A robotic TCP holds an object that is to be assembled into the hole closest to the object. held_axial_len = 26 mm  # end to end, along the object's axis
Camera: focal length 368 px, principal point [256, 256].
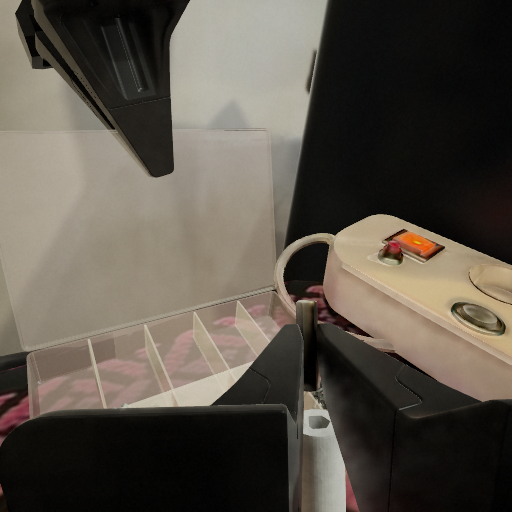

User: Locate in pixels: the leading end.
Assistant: [309, 388]
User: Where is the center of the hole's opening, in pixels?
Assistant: [317, 422]
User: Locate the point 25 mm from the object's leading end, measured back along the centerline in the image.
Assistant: [306, 304]
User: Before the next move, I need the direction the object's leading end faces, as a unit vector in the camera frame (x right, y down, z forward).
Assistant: [0.04, 1.00, 0.00]
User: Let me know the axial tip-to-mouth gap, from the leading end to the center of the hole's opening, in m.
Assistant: 0.011 m
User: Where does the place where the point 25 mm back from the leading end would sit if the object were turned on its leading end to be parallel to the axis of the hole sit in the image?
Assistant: [306, 305]
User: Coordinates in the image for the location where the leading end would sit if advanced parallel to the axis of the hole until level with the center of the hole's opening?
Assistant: [310, 424]
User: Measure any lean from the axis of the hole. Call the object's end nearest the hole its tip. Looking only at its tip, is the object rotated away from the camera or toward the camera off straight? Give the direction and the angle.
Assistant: Toward the camera, 5°
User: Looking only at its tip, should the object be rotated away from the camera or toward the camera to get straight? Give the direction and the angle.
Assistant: Away from the camera, 5°
